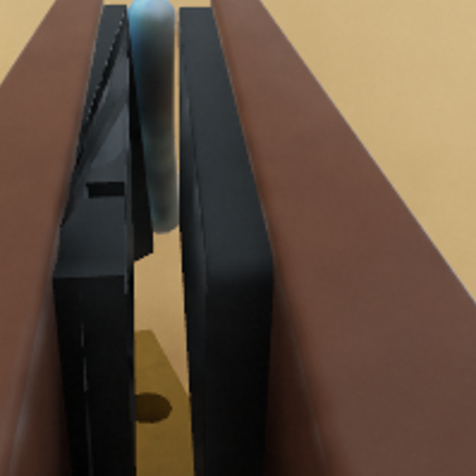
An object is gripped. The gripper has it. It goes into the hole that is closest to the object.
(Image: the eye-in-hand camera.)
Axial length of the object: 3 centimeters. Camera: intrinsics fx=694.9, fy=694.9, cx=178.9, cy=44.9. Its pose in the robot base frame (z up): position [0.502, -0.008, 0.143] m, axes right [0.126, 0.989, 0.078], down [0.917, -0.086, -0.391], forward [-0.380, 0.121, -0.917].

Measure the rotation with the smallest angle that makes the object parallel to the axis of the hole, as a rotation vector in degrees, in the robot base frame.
[-7, -21, -6]
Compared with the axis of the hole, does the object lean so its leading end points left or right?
right
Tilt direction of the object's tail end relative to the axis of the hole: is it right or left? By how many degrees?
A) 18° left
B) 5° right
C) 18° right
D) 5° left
D
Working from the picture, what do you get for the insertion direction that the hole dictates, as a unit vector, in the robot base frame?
[0.83, -0.14, -0.55]
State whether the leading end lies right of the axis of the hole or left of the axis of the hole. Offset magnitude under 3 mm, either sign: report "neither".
neither
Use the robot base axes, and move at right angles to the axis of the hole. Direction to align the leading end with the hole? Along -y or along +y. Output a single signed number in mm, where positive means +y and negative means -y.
0
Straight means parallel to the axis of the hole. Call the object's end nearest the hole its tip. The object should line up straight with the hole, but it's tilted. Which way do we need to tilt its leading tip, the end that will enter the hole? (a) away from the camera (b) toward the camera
b
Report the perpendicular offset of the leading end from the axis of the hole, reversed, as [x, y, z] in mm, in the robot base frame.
[-0.9, 0.3, -1.5]
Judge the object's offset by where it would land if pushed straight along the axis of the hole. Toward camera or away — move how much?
2 mm away from the camera.
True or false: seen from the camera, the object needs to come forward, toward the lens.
False
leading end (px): (162, 225)
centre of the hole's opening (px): (148, 407)
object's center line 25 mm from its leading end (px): (152, 45)
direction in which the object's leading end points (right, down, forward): [0.02, 0.85, 0.53]
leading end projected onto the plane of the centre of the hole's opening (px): (147, 417)
